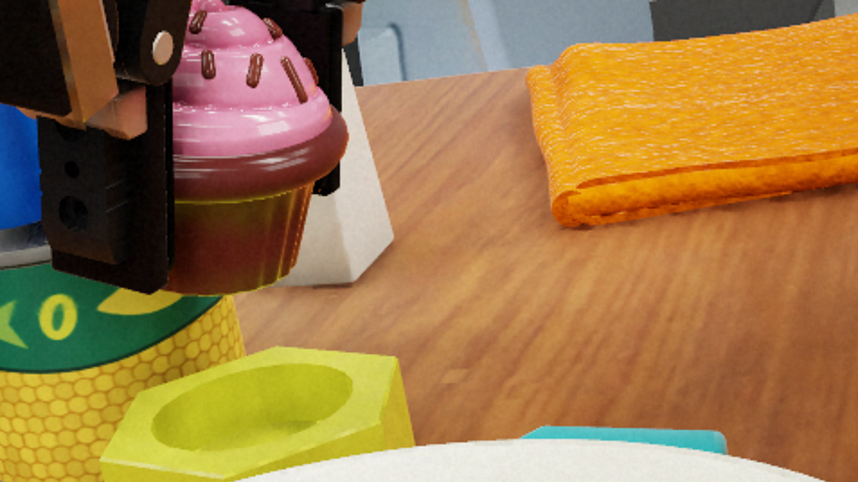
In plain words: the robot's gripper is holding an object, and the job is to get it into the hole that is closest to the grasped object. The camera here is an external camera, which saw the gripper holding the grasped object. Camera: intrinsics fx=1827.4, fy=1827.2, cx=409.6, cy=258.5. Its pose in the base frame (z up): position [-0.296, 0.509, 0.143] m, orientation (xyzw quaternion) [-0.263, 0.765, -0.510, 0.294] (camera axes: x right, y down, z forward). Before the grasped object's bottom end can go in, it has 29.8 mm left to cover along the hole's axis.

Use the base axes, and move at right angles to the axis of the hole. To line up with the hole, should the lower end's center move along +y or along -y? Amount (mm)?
0.8 mm -y

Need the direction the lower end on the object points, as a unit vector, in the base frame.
[0.20, 0.10, -0.97]

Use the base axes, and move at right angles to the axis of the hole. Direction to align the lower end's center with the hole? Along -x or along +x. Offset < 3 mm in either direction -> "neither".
neither

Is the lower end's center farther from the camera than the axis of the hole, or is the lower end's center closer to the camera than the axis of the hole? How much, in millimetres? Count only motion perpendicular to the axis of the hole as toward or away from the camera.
1.3 mm farther

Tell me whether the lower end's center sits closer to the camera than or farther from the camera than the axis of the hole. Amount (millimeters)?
1.3 mm farther

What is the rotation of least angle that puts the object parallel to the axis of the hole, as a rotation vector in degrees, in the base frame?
[-6, 12, 0]

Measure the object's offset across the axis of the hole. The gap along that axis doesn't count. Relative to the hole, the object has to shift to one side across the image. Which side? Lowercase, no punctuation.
right

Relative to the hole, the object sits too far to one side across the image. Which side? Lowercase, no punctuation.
left

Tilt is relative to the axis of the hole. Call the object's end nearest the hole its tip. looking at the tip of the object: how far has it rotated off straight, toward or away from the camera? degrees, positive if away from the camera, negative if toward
+6°

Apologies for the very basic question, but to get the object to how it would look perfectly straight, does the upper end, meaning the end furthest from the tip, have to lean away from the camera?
Yes

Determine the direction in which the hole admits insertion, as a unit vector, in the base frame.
[0.00, 0.00, -1.00]

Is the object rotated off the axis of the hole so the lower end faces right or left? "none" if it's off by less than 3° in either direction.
Left

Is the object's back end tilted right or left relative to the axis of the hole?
Right

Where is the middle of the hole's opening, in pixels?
[252, 405]

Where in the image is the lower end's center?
[209, 263]

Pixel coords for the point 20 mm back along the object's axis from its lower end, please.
[208, 164]

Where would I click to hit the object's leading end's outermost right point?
[297, 259]

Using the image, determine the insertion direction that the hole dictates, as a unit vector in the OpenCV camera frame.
[0.18, 0.93, 0.31]

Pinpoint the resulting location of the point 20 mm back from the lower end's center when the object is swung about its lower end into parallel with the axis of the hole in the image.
[186, 163]

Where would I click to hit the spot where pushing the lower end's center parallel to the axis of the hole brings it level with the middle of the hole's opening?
[242, 405]

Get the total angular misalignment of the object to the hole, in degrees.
13
